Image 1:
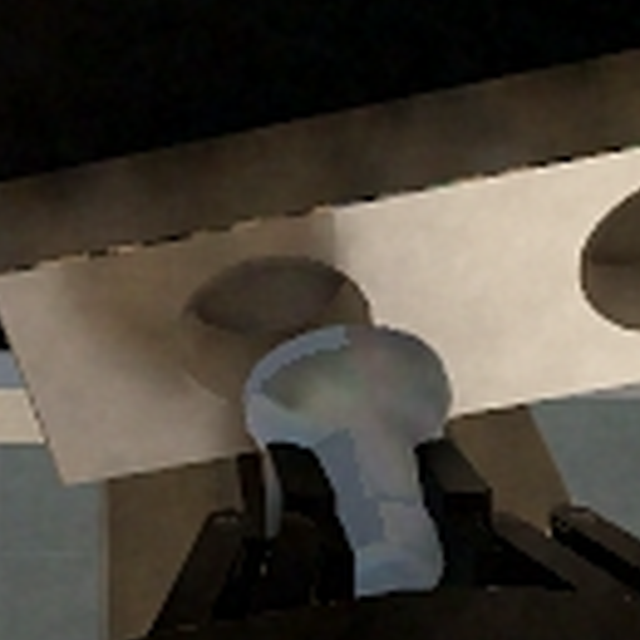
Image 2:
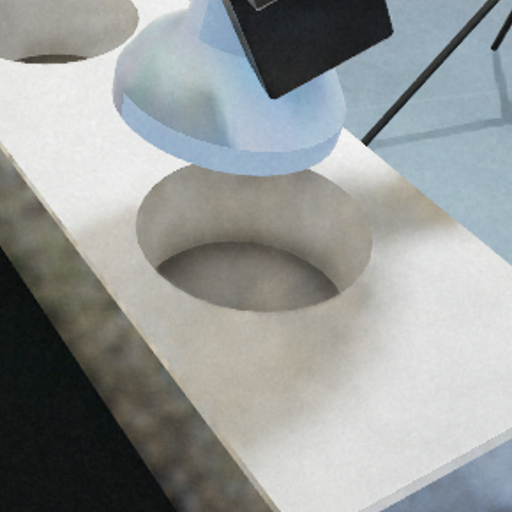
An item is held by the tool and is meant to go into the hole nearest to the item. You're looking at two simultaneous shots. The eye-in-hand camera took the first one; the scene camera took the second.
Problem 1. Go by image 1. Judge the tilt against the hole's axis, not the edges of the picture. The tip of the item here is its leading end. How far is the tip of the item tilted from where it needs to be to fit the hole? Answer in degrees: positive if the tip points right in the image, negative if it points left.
+2°
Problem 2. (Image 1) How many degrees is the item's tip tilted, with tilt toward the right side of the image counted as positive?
2°
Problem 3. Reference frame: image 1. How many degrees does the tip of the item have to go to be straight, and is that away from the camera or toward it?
8°, away from the camera
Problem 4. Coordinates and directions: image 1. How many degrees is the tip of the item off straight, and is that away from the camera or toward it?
8°, toward the camera
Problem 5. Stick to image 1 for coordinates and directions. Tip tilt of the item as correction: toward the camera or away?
As correction, the tip should be tilted 8° away from the camera.
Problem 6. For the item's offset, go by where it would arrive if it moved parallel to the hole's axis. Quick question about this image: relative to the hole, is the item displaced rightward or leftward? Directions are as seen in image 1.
It's displaced rightward.
